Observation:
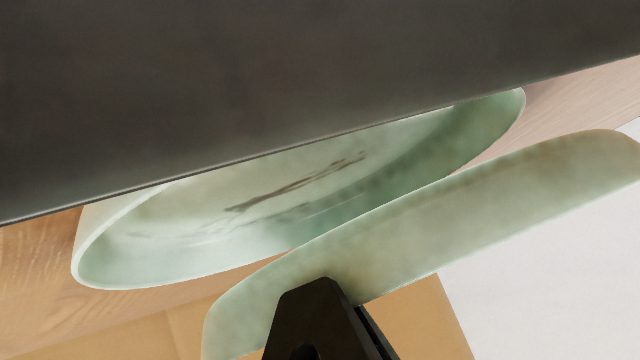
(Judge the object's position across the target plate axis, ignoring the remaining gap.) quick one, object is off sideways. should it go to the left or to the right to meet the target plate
to the left
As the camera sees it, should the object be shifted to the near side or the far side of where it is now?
the near side
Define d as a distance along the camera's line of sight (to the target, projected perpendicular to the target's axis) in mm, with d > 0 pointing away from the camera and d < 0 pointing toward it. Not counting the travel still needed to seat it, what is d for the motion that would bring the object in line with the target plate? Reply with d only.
-5
